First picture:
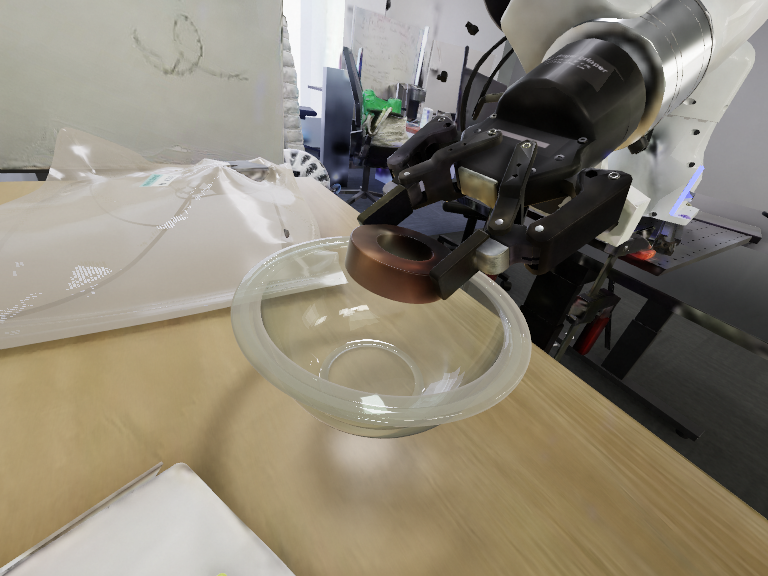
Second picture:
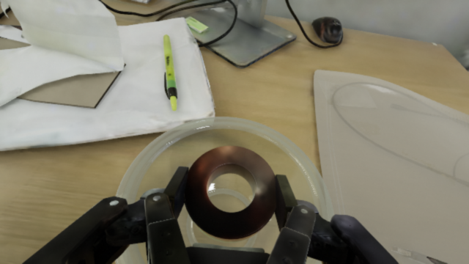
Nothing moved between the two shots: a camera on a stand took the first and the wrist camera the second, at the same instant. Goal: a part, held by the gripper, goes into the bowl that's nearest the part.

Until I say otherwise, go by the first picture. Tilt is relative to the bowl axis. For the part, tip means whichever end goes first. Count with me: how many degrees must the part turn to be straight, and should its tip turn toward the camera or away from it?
3 degrees, away from the camera.
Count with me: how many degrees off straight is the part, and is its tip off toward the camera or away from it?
3 degrees, toward the camera.
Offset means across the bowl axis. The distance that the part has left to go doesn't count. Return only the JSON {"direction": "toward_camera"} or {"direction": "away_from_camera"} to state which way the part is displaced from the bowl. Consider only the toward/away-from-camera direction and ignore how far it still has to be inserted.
{"direction": "away_from_camera"}
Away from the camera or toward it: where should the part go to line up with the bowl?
Toward it
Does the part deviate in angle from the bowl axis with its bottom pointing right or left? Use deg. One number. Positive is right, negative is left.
-6
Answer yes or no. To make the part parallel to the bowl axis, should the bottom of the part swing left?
no
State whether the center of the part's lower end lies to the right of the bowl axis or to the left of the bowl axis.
right
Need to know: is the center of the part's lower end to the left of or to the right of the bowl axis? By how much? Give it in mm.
right, 4.1 mm
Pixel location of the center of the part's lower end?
(396, 273)
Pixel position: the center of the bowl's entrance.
(386, 294)
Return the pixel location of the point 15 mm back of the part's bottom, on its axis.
(403, 252)
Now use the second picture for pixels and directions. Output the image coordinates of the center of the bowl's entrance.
(228, 194)
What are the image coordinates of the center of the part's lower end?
(230, 194)
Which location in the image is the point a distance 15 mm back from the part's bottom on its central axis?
(231, 188)
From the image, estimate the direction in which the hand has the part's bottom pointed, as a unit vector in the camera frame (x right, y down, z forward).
[-0.06, 0.55, 0.83]
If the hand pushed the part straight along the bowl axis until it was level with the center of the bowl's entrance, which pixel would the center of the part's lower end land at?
(228, 201)
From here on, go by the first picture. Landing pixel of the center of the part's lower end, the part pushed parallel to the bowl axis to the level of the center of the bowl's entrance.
(393, 291)
